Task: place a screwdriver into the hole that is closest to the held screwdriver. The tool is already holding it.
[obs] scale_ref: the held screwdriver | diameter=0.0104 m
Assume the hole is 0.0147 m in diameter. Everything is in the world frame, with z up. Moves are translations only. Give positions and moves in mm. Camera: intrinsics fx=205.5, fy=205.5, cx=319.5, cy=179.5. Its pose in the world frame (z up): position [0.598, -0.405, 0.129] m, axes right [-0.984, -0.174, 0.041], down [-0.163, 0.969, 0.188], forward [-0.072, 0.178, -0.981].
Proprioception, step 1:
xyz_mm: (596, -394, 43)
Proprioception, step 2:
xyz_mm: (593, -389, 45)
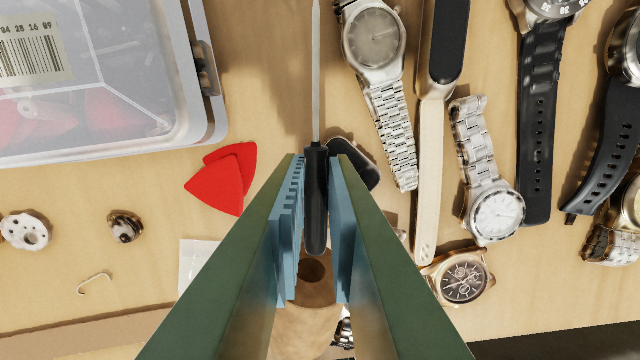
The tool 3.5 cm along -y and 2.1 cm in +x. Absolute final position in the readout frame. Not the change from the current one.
(614, -424, 45)

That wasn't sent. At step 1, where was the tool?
(596, -394, 43)

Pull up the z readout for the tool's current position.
45

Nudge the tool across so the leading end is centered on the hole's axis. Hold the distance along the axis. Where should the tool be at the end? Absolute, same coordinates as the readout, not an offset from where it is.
(594, -389, 45)
